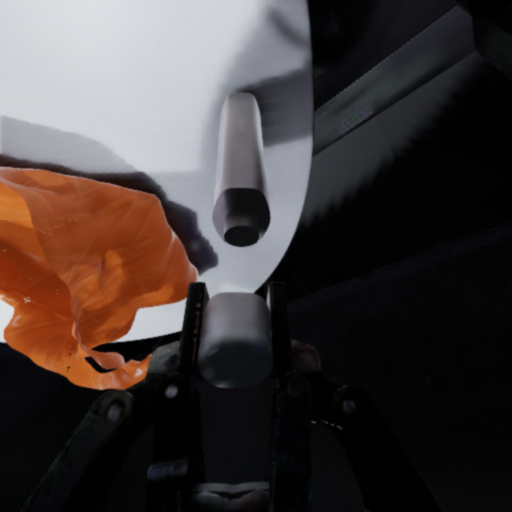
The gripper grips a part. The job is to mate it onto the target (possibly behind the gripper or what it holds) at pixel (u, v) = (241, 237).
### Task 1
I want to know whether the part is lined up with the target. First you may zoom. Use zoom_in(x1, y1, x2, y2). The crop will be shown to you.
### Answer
zoom_in(110, 190, 340, 420)
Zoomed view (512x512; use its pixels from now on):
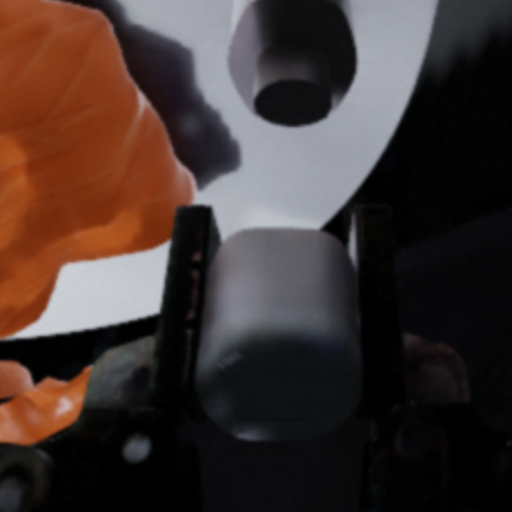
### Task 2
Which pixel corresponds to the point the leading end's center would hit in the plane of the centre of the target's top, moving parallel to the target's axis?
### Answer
(284, 127)
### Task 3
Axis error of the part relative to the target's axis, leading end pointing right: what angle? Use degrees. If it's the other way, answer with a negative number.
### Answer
0.8
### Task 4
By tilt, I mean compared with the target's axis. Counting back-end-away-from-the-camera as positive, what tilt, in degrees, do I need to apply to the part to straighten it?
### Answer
10.0 degrees
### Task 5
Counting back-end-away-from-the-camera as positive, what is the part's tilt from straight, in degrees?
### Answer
-10.0 degrees
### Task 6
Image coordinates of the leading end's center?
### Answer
(282, 294)
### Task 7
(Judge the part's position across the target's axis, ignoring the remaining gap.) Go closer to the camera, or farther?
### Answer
Closer.
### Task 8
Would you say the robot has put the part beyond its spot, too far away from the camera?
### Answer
Yes
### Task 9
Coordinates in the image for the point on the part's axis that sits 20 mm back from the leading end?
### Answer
(279, 392)
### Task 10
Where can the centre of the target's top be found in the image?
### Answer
(293, 105)
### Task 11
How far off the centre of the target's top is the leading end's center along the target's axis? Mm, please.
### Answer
42.3 mm
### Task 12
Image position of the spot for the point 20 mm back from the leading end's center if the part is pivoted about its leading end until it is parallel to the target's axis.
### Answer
(281, 398)
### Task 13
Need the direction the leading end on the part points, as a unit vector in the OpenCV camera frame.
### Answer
[-0.02, -0.71, 0.70]
